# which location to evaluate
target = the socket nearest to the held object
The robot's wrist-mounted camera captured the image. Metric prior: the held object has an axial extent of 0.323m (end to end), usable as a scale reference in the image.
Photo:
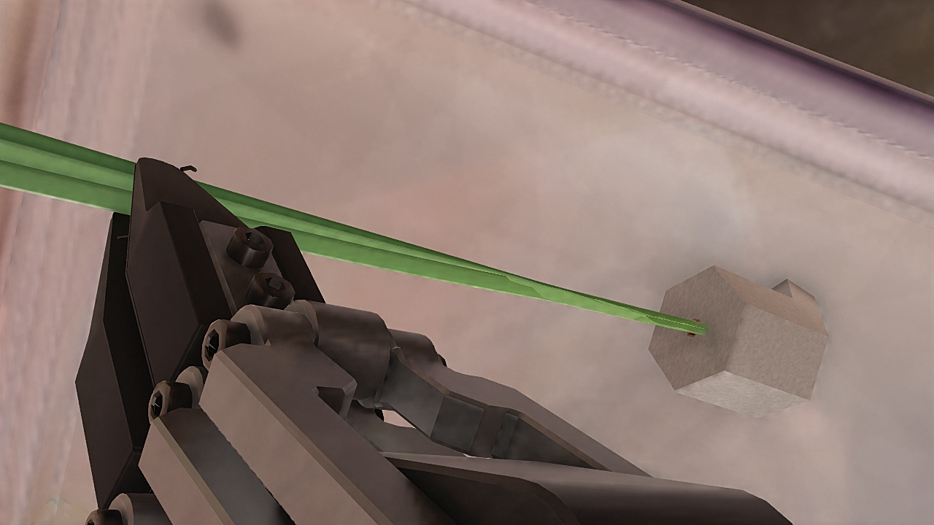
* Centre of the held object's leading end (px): [705, 329]
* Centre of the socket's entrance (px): [693, 327]
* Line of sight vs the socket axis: 47.6 deg
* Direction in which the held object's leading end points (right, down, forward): [0.77, 0.20, 0.61]
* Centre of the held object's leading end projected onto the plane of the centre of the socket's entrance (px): [709, 331]
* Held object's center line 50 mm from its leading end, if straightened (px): [568, 279]

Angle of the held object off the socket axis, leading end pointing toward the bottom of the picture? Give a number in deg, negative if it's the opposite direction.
-3.9

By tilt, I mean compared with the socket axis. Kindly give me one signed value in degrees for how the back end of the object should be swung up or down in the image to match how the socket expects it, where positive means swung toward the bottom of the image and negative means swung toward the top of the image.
-3.9°

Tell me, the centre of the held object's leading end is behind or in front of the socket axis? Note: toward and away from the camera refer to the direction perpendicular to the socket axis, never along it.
In front

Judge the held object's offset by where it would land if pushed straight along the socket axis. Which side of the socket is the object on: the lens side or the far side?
the lens side

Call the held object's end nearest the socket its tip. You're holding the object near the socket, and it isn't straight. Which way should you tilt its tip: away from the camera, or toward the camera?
toward
